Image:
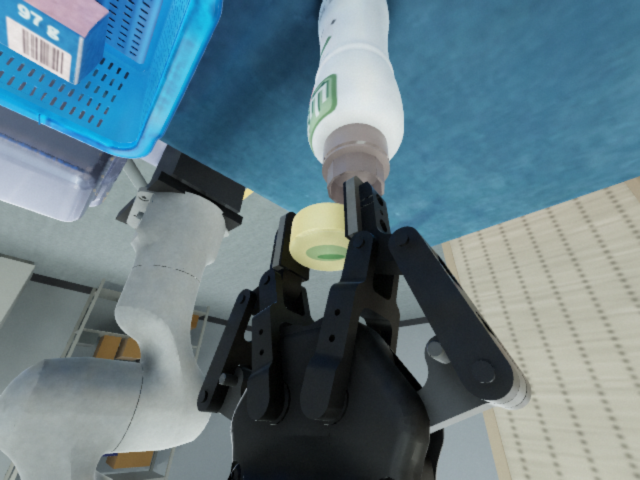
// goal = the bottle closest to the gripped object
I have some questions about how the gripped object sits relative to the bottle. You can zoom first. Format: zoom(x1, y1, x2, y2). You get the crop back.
zoom(260, 130, 440, 310)
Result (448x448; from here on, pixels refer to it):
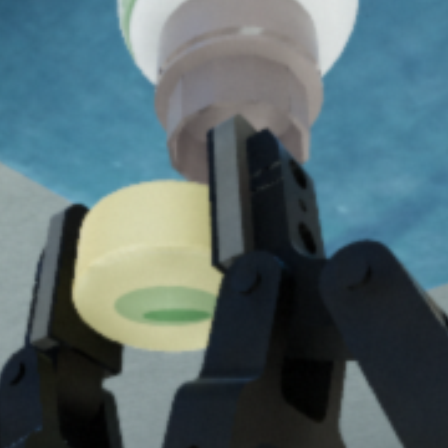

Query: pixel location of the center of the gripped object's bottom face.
(170, 238)

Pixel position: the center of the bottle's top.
(237, 150)

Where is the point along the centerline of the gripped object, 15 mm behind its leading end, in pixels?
(168, 295)

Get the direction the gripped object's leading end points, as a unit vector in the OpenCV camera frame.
[0.04, -0.81, 0.58]

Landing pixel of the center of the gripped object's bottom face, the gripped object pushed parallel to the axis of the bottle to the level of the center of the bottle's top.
(174, 148)

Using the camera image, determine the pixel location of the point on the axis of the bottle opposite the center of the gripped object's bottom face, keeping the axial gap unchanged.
(239, 241)

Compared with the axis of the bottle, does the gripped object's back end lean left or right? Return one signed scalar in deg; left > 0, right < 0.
-1

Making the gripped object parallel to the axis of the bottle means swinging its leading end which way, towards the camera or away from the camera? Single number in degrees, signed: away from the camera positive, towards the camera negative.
-5

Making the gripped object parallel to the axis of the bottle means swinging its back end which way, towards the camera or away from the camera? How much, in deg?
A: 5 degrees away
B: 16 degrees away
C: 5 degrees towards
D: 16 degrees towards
A
